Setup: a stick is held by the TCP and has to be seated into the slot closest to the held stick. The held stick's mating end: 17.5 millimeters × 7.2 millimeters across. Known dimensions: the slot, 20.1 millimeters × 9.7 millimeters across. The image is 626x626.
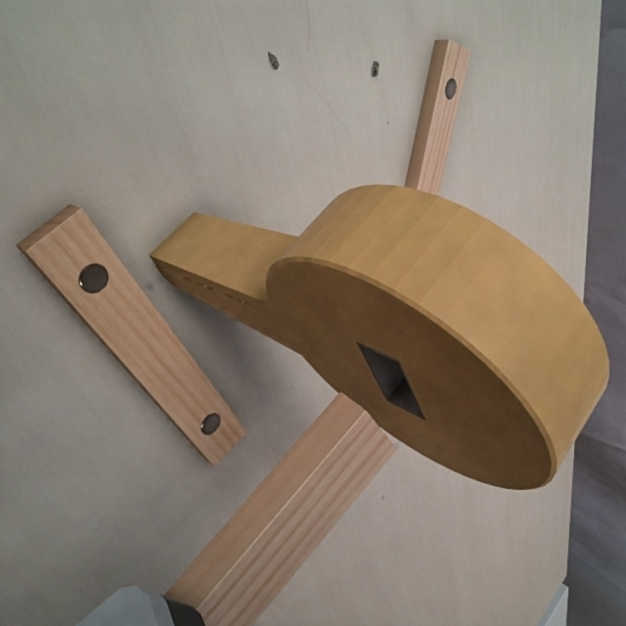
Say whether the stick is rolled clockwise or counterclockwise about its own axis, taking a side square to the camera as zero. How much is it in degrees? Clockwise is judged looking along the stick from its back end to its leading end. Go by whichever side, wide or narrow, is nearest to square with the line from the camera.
32.5° counterclockwise
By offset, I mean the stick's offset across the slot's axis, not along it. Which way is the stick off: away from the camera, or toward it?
toward
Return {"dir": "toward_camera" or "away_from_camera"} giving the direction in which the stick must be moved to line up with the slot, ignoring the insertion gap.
{"dir": "away_from_camera"}
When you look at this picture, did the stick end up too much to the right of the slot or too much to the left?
right
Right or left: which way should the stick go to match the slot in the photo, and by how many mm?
Left, 1 mm
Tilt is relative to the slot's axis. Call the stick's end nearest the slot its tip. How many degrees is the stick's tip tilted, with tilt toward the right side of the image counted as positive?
3.2°
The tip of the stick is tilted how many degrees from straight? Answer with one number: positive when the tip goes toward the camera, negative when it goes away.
+8.4°
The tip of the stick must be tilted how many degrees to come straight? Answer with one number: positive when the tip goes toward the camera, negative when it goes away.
-8.4°
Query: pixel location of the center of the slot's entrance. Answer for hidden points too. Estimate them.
(392, 382)
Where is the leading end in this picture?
(370, 421)
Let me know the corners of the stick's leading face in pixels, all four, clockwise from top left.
(340, 390), (366, 410), (397, 449), (372, 430)
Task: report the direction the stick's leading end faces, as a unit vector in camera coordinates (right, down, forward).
[0.66, -0.72, 0.19]
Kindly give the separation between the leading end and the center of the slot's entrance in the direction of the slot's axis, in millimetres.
10
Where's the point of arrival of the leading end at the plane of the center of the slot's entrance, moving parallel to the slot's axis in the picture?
(399, 382)
